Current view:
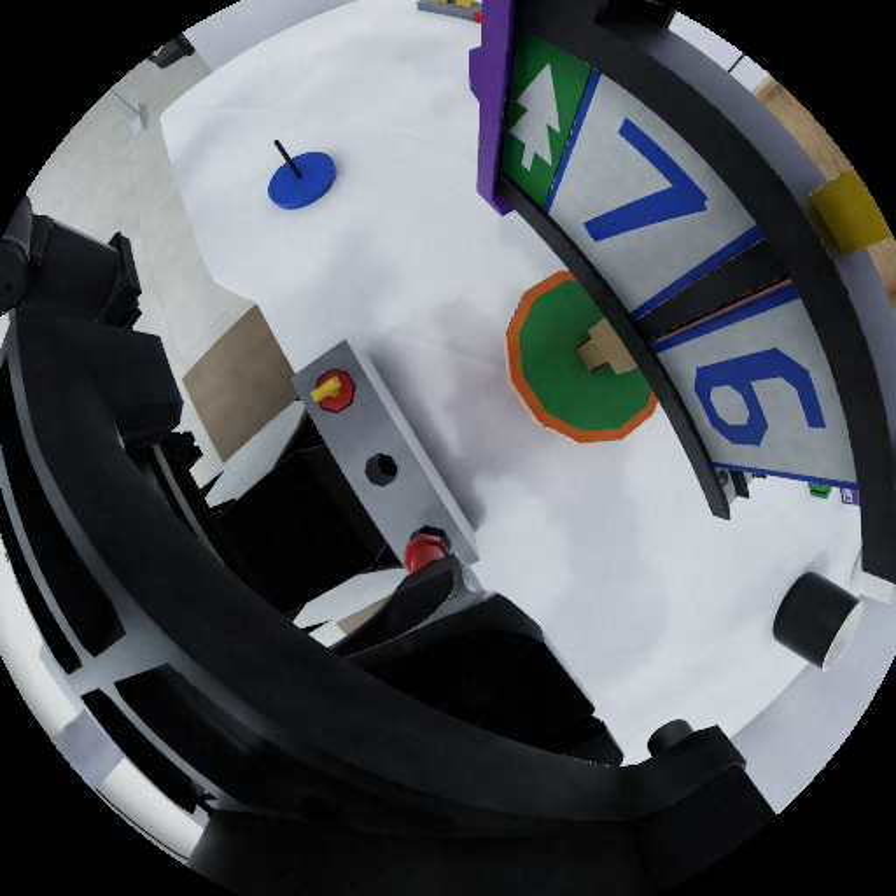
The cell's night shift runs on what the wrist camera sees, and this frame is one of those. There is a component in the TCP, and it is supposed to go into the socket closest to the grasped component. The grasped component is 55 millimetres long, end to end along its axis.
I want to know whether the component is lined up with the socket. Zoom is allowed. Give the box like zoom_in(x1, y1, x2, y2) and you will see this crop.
zoom_in(330, 420, 510, 600)
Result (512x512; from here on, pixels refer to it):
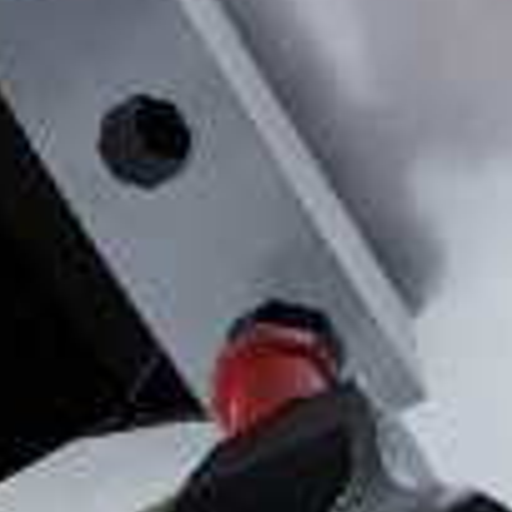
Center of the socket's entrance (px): (283, 359)
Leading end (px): (271, 382)
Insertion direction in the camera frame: [0.02, -0.09, 1.00]
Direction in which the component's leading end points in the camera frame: [-0.18, 0.03, 0.98]
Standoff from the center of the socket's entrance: 20.7 mm
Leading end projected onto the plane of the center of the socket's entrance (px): (280, 337)
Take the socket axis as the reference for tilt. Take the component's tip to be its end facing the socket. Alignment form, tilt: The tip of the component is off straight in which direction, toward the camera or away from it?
The tip is off straight by 9° away from the camera.
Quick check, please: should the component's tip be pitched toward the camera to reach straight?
Yes
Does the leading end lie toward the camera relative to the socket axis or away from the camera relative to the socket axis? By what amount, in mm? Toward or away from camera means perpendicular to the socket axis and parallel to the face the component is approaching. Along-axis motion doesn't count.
Toward, 4.1 mm
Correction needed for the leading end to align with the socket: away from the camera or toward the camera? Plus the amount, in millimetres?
Away, 4.1 mm
